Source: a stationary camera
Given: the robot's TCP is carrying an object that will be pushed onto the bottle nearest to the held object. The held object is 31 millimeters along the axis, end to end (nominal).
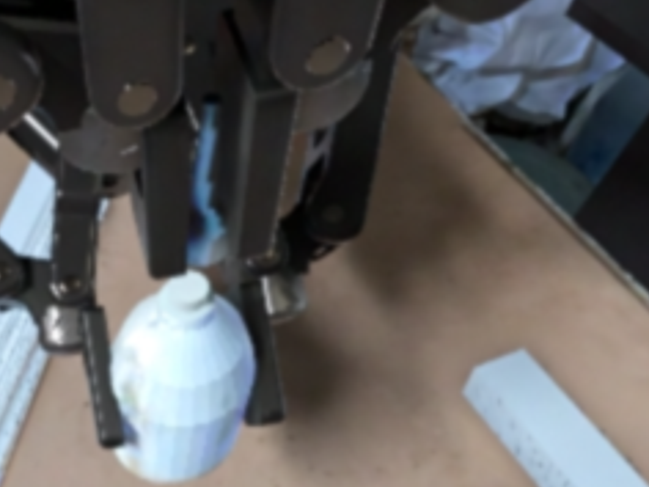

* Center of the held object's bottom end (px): (199, 239)
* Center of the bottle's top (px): (188, 286)
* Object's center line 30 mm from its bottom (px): (213, 108)
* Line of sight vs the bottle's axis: 38 degrees
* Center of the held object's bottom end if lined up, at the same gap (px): (196, 209)
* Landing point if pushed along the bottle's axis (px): (190, 314)

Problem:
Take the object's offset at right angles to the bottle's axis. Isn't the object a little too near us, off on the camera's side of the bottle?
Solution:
Yes

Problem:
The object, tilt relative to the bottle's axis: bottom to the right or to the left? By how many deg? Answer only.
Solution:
Right, 1 degree
